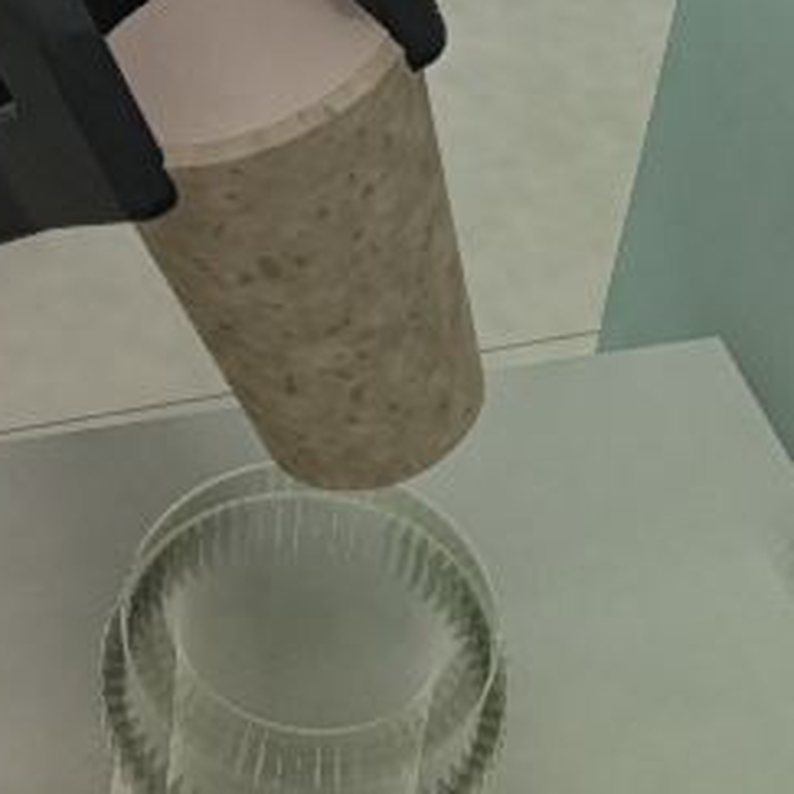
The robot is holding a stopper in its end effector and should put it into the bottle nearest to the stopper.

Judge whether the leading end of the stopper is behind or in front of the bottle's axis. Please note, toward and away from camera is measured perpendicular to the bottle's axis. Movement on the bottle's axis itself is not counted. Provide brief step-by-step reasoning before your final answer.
Bottom at [376, 413], bottle at [313, 594]
Gap along the axis ≈ 11.8 mm
Pushed straight in, it lands at [362, 515]
Its miss has a component of 85.4 px away from the viewer
Scale that way ≈ 10.63 px/mm
Offset = 85.4 / 10.63 = 8.0 mm
Answer: behind
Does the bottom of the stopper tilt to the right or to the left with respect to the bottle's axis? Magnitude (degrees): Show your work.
Bottom at [376, 413]
30 mm back along its center line: [251, 86]
If it were straight, that would be at [421, 94]
The difference has a component of 171.0 px to the left
At about 15.66 px/mm, that's 171.0 / 15.66 = 10.9 mm
Its upper end leans asin(10.9 / 30) = 21° that way, so its bottom points to the right
Answer: right, 21°
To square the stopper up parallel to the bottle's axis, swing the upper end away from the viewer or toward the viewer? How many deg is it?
toward, 2°
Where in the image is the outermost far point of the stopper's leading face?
[387, 334]
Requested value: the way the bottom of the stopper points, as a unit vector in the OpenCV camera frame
[0.30, 0.78, 0.55]
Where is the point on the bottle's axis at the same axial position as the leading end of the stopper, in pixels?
[325, 492]
